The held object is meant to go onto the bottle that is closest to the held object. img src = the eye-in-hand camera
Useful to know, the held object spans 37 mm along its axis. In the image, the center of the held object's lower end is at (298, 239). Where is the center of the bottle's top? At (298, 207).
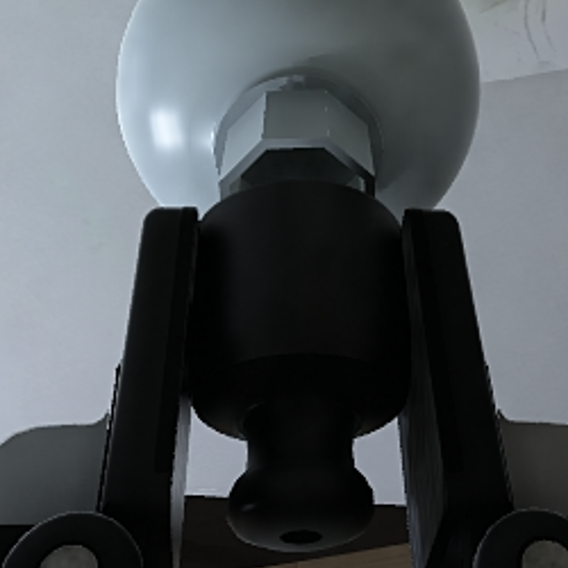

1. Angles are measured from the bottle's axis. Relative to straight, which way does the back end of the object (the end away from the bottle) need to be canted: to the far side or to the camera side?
Camera side
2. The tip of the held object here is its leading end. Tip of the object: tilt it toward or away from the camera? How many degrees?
Away, 24°
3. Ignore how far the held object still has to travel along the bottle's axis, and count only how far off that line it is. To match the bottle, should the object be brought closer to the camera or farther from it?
Closer
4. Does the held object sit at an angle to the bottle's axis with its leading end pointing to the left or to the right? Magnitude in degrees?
1° left
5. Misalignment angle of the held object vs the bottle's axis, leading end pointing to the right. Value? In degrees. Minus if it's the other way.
-1
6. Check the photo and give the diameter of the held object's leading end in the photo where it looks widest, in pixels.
211
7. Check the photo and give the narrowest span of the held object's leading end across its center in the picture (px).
119
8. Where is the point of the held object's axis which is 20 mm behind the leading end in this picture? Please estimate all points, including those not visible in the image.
(299, 384)
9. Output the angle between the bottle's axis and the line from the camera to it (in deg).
31
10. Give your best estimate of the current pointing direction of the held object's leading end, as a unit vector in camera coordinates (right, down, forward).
[-0.04, -0.73, 0.68]
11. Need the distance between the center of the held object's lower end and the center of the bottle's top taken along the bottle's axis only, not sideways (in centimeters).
0.61
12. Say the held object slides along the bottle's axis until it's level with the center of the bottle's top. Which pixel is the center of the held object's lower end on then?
(298, 215)
